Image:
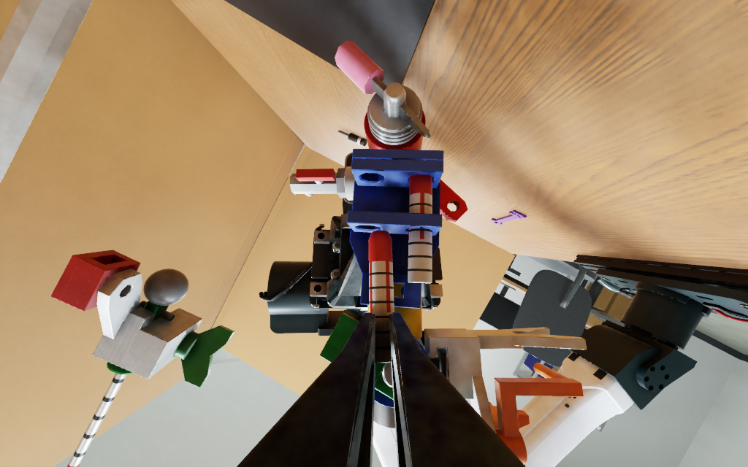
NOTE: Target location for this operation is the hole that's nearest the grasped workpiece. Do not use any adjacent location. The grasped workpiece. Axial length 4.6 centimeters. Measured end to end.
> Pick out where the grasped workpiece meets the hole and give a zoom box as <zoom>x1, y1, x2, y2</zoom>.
<zoom>300, 200, 440, 340</zoom>
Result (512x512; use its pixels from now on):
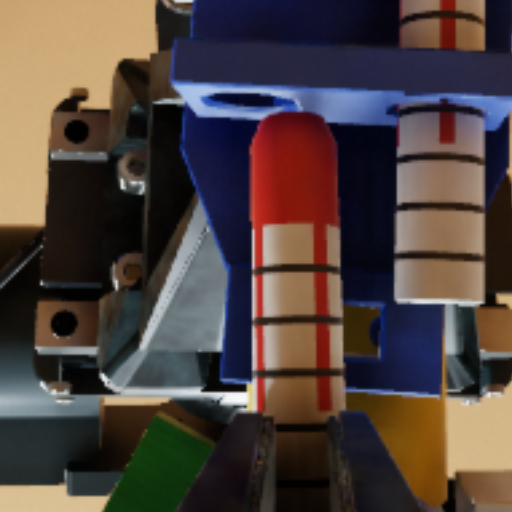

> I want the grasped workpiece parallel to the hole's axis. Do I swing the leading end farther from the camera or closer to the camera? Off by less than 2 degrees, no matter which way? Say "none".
Closer

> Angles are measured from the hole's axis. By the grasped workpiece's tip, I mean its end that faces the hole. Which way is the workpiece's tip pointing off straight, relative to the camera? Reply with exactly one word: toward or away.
away

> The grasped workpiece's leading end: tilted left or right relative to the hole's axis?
Left

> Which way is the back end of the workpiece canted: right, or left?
It's canted right.
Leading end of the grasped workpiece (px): [292, 118]
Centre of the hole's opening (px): [251, 102]
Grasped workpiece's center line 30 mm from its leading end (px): [299, 411]
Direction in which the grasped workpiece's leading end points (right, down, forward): [-0.01, -0.97, 0.26]
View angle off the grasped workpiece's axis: 75 degrees
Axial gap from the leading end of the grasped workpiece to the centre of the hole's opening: 1.9 mm
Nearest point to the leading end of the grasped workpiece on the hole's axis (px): [250, 119]
